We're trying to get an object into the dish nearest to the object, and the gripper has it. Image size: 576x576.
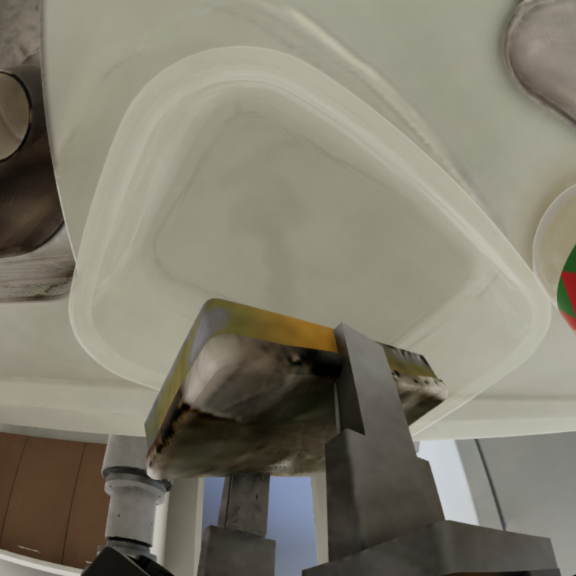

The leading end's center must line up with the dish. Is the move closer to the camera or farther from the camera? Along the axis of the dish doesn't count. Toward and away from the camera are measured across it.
Closer

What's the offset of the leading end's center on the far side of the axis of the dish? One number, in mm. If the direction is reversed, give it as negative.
9.7
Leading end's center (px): (290, 387)

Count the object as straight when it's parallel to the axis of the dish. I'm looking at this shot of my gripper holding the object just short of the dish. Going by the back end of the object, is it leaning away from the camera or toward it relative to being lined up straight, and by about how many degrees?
Away from the camera, 7°

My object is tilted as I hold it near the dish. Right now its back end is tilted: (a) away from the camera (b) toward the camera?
a

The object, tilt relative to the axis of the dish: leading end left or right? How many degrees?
Left, 13 degrees

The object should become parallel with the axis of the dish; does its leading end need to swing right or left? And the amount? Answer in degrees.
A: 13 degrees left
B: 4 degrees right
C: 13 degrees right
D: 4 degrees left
C
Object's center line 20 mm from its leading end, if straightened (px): (293, 437)
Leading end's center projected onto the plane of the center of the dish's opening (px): (289, 358)

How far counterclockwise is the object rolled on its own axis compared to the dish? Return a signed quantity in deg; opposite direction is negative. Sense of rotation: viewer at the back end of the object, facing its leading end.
0
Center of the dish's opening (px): (334, 335)
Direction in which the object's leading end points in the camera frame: [-0.29, -0.80, 0.52]
